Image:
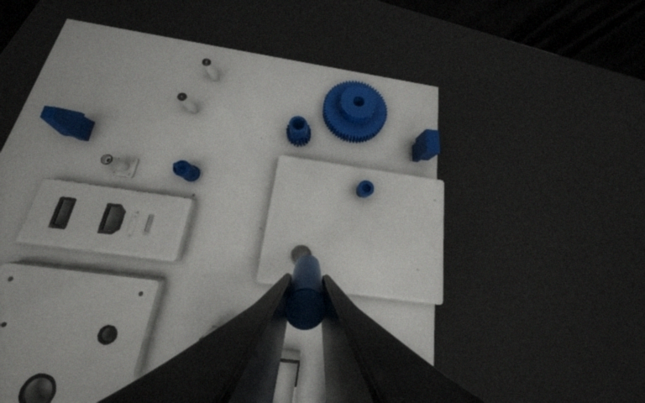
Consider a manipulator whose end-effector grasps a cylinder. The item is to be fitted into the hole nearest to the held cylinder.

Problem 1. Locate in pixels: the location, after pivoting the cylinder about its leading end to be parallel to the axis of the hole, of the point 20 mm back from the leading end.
(307, 272)
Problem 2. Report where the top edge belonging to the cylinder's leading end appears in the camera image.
(307, 254)
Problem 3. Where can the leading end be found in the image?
(307, 266)
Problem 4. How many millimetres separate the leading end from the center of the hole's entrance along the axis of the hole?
Can't tell exactly from nearly end-on: probably 23 to 40 mm. A look from the side would settle it.
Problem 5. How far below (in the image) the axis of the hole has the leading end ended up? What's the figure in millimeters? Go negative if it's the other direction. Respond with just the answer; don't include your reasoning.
4.5
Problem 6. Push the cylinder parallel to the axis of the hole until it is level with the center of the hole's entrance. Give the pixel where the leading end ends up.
(307, 261)
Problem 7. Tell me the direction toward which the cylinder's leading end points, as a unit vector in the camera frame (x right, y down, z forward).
[-0.06, 0.01, 1.00]
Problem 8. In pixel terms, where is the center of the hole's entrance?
(301, 255)
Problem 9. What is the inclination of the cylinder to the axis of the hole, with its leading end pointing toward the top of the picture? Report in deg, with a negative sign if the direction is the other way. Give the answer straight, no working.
10
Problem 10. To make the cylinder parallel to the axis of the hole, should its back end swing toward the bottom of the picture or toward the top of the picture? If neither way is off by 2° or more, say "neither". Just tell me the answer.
Up
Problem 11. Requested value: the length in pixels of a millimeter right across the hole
1.3
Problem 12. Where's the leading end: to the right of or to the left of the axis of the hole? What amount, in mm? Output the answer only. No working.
5.0 mm right
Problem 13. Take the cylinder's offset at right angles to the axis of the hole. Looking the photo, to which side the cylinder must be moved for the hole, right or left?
Left
